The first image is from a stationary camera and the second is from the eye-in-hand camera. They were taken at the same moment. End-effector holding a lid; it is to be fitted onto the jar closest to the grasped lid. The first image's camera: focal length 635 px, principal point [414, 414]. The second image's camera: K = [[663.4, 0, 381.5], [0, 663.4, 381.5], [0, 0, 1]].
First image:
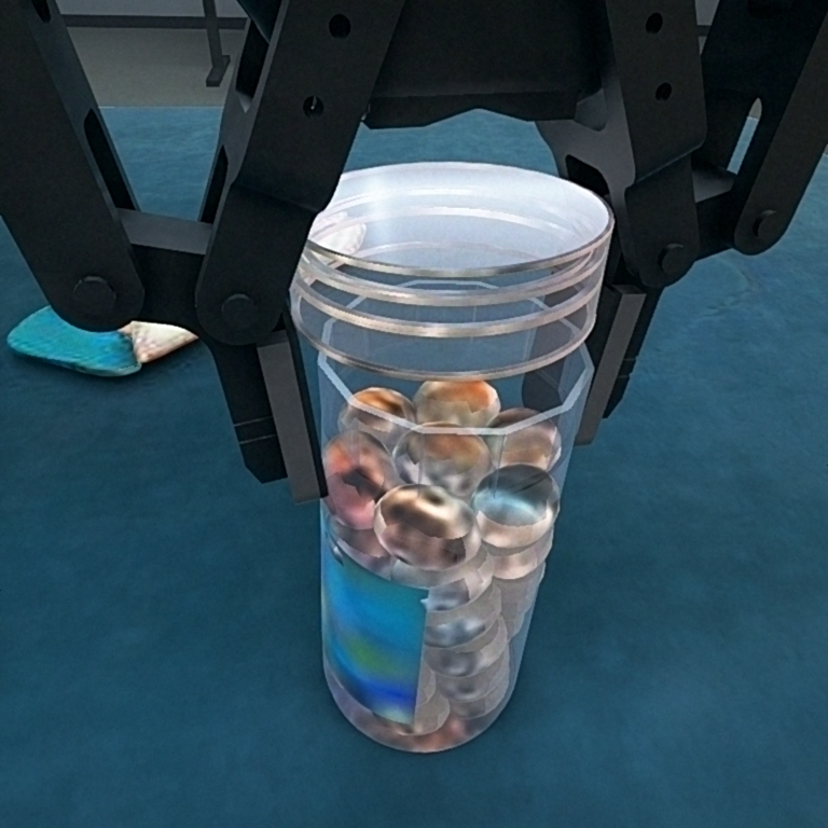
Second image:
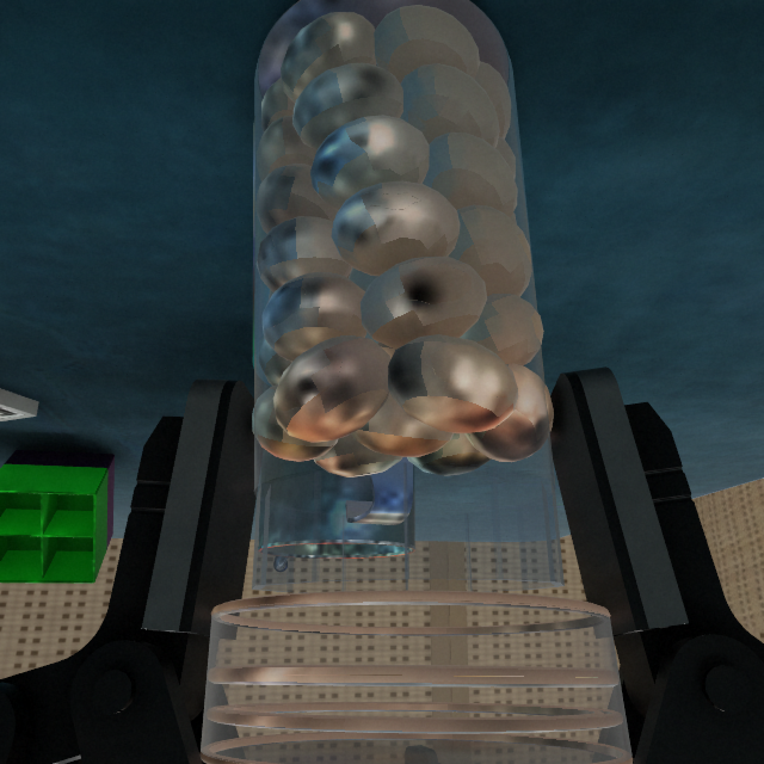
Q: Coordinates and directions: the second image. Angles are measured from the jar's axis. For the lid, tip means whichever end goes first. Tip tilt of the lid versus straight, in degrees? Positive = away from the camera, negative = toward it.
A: +4°

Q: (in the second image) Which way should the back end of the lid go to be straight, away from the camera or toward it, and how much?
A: Away from the camera, 4 degrees.

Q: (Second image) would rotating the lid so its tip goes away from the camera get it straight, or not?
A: no

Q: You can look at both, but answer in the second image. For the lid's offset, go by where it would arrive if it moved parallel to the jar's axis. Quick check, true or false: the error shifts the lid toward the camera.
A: True

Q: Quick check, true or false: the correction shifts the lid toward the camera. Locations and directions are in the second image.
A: False
